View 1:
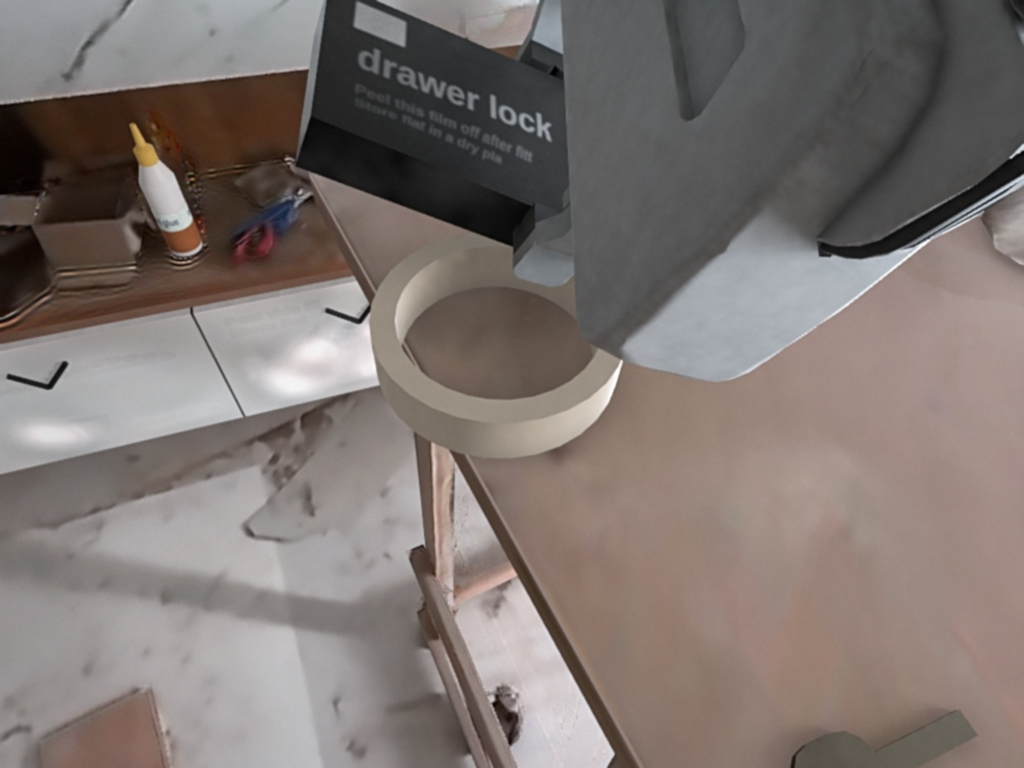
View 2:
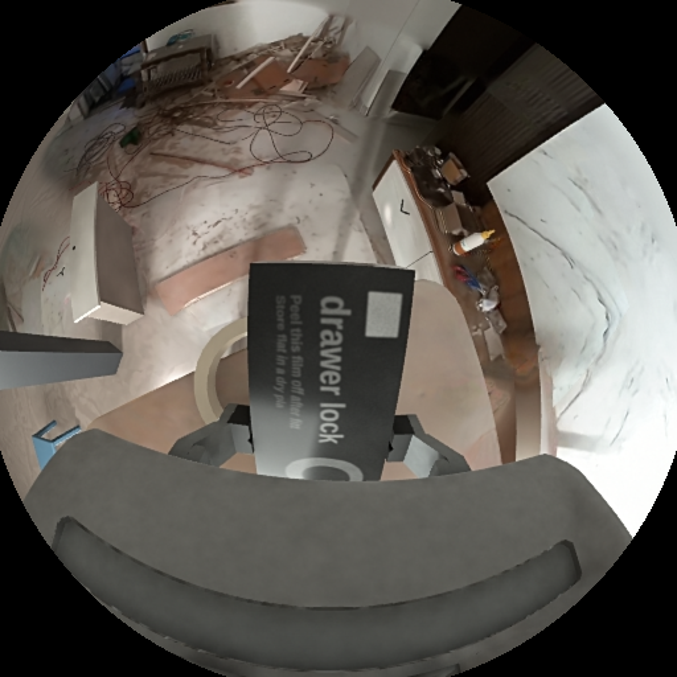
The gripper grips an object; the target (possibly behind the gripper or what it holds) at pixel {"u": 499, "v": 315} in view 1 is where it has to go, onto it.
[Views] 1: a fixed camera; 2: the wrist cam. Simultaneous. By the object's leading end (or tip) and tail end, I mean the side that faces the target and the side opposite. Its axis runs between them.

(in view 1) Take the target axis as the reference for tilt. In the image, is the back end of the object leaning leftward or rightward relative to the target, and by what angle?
Rightward, 25°
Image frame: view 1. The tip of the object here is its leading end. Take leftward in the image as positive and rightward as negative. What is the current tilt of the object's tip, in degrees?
25°
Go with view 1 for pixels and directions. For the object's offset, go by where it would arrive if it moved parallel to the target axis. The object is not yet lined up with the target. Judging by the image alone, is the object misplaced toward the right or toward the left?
Toward the right
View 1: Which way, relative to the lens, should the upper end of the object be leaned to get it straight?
Away from the lens
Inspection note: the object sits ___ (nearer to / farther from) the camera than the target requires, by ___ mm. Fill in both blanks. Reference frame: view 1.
Farther from, 28.8 mm
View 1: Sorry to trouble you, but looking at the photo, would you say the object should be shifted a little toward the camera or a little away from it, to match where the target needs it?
toward
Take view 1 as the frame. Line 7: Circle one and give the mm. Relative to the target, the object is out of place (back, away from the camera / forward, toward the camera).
Back, away from the camera, 28.8 mm
